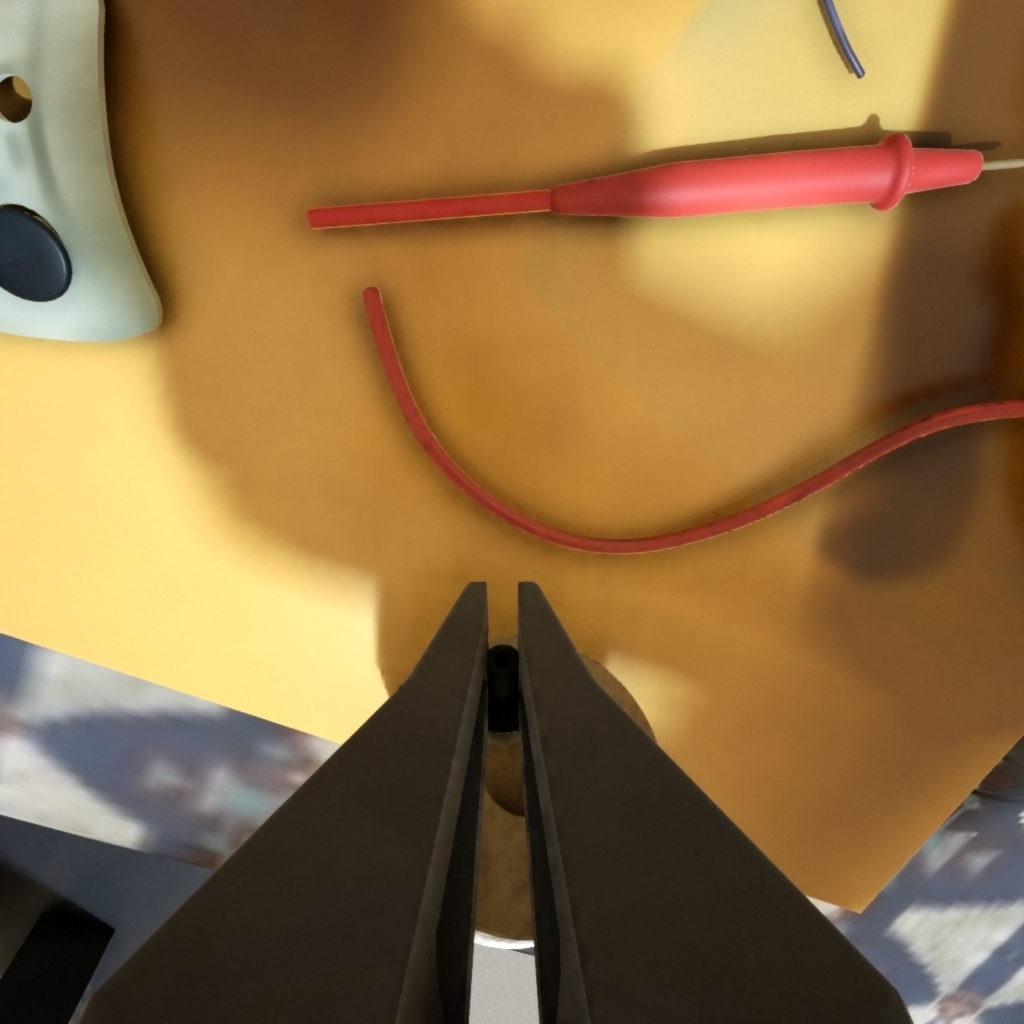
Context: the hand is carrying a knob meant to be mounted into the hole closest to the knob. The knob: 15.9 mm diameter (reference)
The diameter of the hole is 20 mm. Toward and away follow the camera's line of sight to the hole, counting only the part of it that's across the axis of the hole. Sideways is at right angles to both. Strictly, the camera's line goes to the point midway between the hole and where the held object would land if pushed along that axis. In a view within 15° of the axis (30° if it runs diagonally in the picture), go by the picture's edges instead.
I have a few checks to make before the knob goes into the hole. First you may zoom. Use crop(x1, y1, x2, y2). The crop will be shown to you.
crop(330, 580, 660, 910)
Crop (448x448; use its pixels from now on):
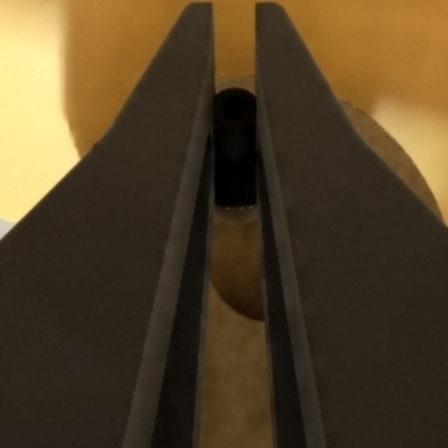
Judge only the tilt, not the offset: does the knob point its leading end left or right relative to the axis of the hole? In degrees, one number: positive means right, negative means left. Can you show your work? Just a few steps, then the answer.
Leading end at [236, 189]
20 mm back along its center line: [234, 113]
If it were straight, that would be at [261, 132]
The difference has a component of 33.6 px left
At about 8.3 px/mm, that's 33.6 / 8.3 = 4.0 mm
Its rear end leans asin(4.0 / 20) = 12° that way, so its leading end points right
Answer: 12
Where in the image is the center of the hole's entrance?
[267, 253]
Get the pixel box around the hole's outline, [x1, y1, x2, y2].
[204, 190, 329, 322]
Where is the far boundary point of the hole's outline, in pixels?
[294, 199]
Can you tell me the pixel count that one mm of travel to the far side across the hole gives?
6.3
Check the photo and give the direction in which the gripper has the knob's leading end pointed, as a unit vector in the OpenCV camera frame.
[0.01, 0.70, 0.72]
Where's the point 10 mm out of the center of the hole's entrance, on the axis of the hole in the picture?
[279, 234]
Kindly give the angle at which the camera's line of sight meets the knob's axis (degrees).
26
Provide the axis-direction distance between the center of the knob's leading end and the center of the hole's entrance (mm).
22.7
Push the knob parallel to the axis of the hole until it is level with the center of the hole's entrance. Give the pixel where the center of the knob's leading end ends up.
[215, 239]
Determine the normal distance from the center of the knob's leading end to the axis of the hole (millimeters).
8.5
